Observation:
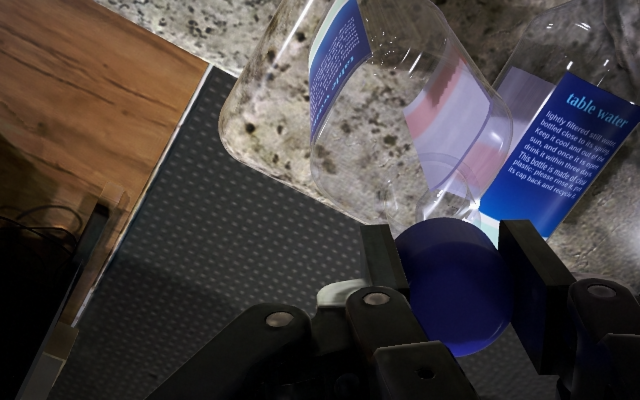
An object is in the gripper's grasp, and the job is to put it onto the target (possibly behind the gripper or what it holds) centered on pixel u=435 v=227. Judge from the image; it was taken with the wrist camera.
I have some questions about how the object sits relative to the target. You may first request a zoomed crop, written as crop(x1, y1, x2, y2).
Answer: crop(350, 160, 570, 380)
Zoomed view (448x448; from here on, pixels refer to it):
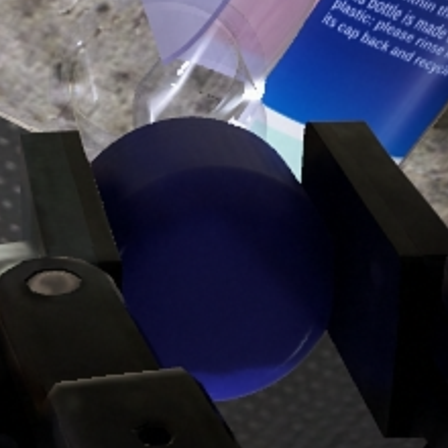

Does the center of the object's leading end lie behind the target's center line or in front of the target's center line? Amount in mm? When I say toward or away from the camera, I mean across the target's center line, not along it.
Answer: 4.7 mm behind

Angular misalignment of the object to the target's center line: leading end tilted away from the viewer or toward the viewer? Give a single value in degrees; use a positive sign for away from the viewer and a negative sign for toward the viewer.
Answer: 12.3

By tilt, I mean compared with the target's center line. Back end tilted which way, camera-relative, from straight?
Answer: Toward the camera.

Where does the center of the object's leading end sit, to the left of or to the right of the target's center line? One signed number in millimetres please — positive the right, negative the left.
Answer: -2.5

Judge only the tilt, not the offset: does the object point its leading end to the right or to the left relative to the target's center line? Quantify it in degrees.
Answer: 3.7° left

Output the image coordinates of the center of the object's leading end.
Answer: x=183, y=228

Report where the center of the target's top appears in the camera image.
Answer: x=174, y=137

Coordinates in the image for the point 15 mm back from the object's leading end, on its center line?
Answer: x=207, y=281

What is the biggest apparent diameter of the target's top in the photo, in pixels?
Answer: 186

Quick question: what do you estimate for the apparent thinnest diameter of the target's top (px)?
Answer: 150

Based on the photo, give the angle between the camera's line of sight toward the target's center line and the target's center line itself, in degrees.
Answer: 35.7

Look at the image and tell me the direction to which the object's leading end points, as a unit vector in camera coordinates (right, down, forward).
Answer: [-0.02, -0.32, 0.95]

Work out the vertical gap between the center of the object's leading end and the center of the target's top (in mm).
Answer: 13.4

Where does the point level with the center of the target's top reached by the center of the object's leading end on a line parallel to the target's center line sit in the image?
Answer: x=165, y=168

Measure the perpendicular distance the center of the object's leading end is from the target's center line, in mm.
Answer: 5.3
